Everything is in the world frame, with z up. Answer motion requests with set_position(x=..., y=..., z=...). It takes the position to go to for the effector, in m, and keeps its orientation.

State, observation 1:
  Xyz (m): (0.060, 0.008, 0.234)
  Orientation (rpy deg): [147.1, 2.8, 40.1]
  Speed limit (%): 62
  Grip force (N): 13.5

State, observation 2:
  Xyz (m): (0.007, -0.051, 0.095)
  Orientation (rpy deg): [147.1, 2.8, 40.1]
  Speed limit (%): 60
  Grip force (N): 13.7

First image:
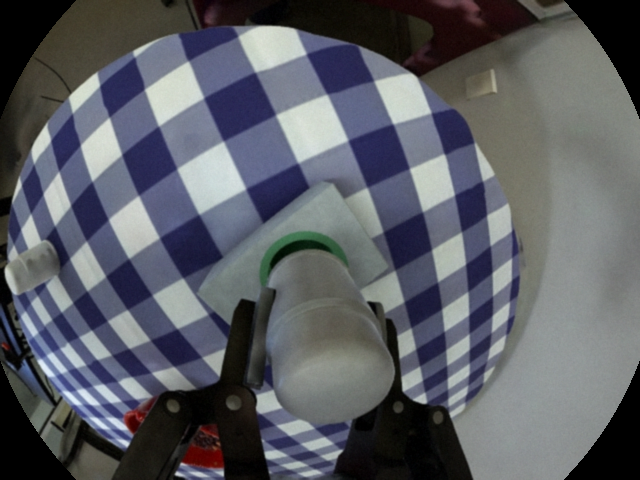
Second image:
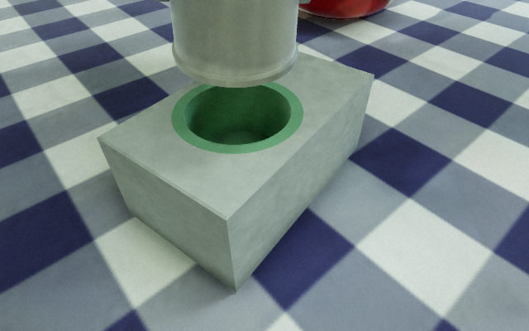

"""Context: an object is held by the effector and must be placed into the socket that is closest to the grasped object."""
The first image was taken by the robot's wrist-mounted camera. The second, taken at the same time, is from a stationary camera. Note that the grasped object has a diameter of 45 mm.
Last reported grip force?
13.7 N

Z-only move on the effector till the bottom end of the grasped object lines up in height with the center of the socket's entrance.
set_position(x=0.007, y=-0.051, z=0.067)

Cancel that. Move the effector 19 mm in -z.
set_position(x=0.007, y=-0.051, z=0.076)
